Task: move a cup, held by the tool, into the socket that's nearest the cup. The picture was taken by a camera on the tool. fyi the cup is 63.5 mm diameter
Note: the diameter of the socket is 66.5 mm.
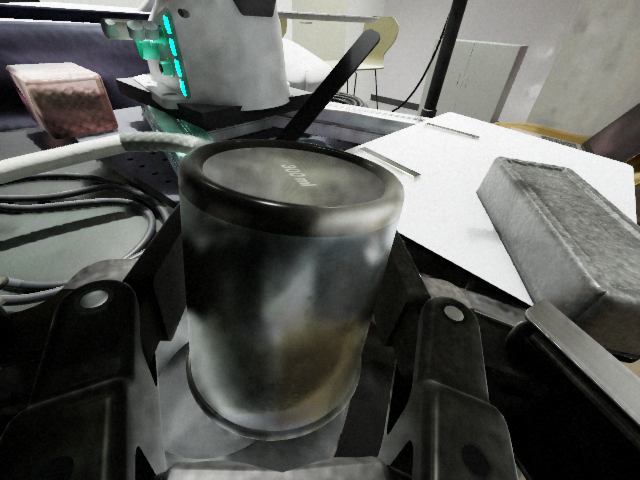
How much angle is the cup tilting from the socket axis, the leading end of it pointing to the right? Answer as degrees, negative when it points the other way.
-7
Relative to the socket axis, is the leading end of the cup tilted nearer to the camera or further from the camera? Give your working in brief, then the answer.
If it were straight, the cup would be seen about 31° from end-on
It's seen about 38° from end-on
Its rear end leans 38 - 31 = 7° further from the camera, so its leading end points nearer to the camera
Answer: Nearer
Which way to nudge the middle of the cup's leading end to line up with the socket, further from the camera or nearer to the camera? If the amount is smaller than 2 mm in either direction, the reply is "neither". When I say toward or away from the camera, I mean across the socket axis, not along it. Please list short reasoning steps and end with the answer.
Leading end at (278, 347), socket at (224, 363)
Gap along the axis ≈ 18.6 mm
Pushed straight in, it lands at (279, 372)
Its miss has a component of 24.0 px nearer to the camera
Scale that way ≈ 2.23 px/mm
Offset = 24.0 / 2.23 = 10.8 mm
Answer: Further
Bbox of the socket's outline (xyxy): [135, 301, 302, 458]
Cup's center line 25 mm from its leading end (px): (283, 298)
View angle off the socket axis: 31°
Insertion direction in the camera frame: [-0.06, 0.78, 0.62]
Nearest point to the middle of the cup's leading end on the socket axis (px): (217, 338)
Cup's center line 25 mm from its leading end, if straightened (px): (276, 305)
